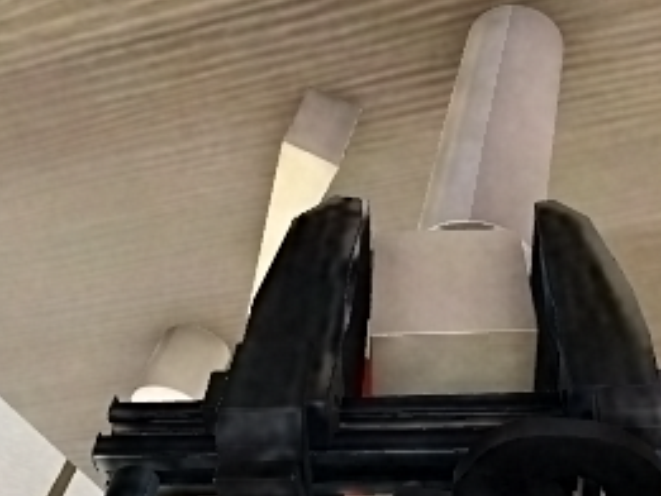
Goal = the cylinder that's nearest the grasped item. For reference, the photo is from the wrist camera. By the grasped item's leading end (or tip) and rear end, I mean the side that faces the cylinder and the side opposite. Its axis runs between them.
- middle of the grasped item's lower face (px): (443, 352)
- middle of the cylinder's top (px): (473, 268)
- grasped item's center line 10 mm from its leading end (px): (445, 388)
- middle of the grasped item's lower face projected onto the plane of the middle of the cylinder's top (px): (461, 266)

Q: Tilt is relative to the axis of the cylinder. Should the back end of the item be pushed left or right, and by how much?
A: Left, 11°

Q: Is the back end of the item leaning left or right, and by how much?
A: Right, 11°

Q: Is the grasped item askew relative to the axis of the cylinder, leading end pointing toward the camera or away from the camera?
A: away

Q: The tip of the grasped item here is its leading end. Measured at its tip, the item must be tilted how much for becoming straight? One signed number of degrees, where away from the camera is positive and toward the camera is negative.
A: -13°
